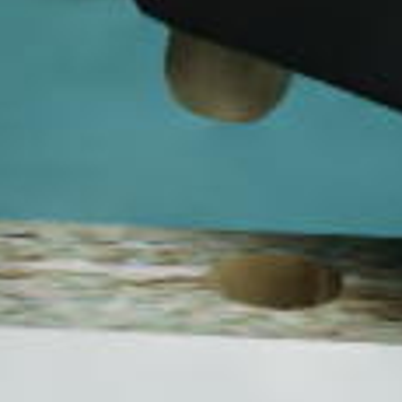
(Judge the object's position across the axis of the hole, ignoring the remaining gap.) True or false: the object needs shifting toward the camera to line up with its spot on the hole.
True
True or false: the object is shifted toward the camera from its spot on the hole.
False
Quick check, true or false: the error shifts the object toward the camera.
False
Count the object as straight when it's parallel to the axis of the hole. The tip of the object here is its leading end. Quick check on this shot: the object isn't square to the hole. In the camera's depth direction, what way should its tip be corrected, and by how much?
Toward the camera, 5.8°
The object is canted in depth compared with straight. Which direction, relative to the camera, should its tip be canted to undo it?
Toward the camera
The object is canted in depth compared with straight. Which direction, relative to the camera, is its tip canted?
Away from the camera
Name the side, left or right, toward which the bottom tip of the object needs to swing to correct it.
right
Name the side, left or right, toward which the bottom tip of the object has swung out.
left
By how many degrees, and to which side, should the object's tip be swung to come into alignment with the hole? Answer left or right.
9.5 degrees, right
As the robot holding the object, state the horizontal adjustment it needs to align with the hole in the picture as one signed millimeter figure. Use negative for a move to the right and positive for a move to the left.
-3.7 mm
